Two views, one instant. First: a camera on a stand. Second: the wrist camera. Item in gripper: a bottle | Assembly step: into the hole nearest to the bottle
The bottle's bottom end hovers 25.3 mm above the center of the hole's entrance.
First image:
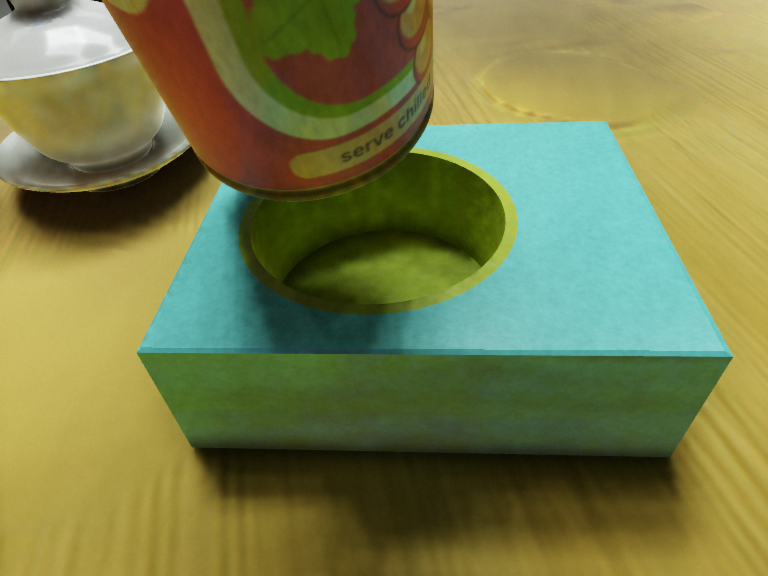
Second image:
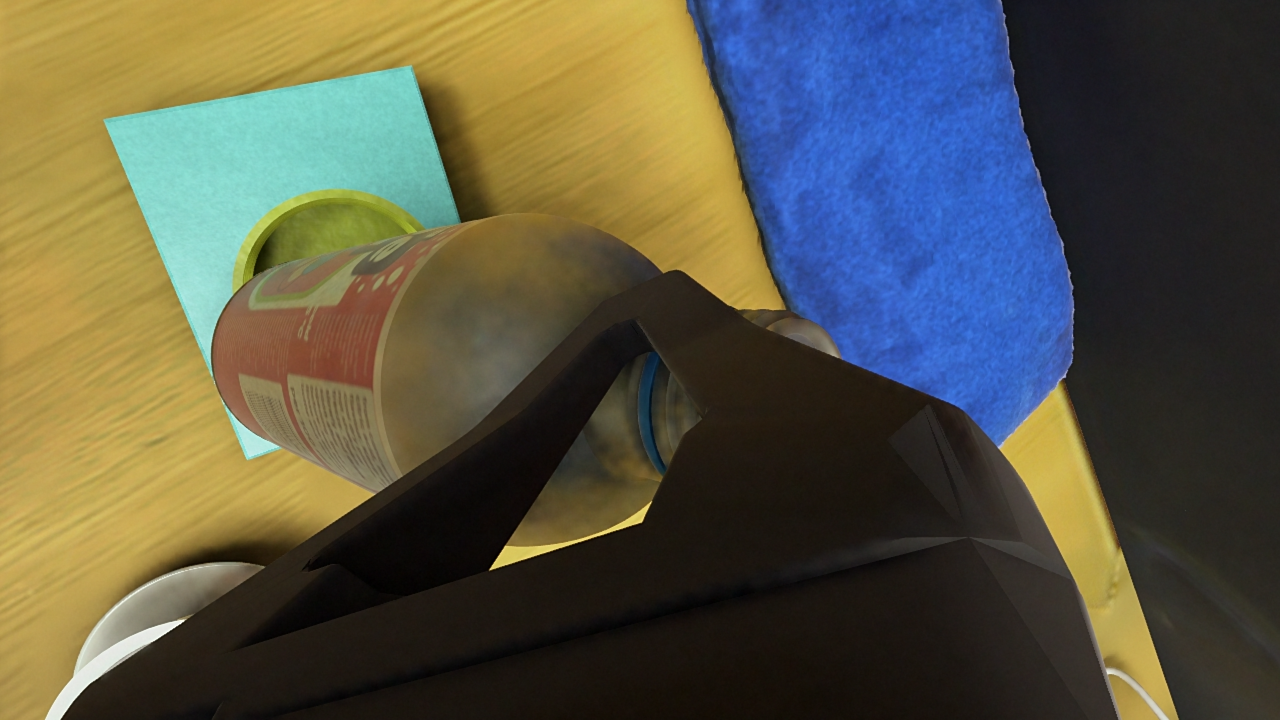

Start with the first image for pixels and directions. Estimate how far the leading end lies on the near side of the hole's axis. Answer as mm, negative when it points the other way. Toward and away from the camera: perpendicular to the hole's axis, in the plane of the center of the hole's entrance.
-17.9

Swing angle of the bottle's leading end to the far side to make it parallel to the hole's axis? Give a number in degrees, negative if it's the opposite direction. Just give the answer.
-19

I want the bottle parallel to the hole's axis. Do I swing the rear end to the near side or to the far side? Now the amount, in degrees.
far side, 19 degrees

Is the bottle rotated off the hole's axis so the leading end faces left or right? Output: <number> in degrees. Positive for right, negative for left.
+5

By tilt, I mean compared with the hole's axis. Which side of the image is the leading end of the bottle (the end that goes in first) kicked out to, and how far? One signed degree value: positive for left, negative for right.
-5°
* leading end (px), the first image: [310, 103]
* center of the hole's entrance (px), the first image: [377, 214]
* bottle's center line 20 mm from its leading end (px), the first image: [291, 37]
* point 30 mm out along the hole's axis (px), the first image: [369, 110]
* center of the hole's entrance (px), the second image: [347, 291]
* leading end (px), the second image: [319, 354]
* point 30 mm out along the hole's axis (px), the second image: [348, 294]
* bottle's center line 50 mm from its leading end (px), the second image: [376, 361]
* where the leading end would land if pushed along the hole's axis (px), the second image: [321, 346]
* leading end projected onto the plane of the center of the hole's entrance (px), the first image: [323, 185]
